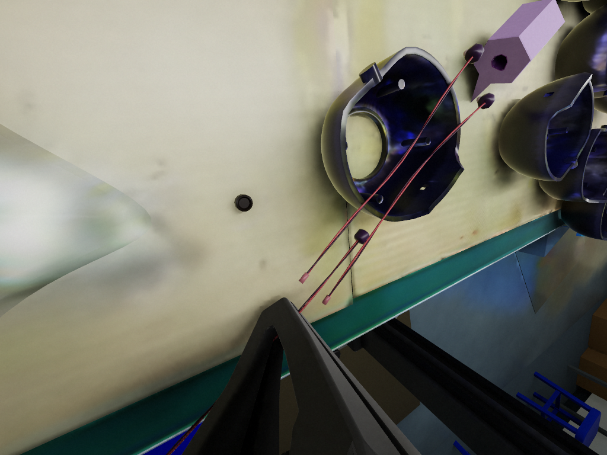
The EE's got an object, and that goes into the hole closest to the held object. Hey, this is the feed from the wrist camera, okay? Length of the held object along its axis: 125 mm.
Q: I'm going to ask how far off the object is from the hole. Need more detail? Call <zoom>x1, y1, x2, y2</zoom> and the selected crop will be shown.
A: <zoom>230, 0, 590, 360</zoom>
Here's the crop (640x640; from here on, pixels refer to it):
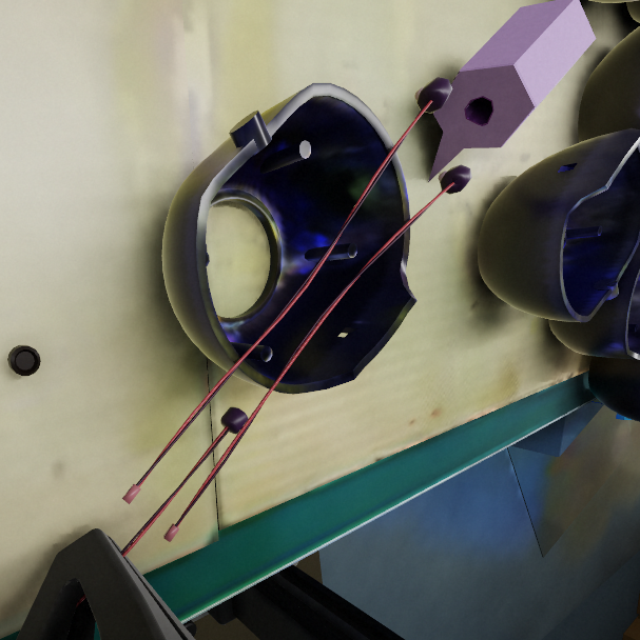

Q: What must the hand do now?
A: Move the object 7.4 mm to the left and 4.3 mm toward the viewer. Then push it straight in.
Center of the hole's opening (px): (480, 110)
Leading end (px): (241, 413)
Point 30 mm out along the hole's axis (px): (425, 169)
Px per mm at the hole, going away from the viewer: 3.9
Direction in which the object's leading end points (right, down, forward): [0.67, -0.71, 0.18]
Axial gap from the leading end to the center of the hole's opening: 122.5 mm
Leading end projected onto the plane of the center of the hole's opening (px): (489, 136)
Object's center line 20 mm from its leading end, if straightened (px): (190, 470)
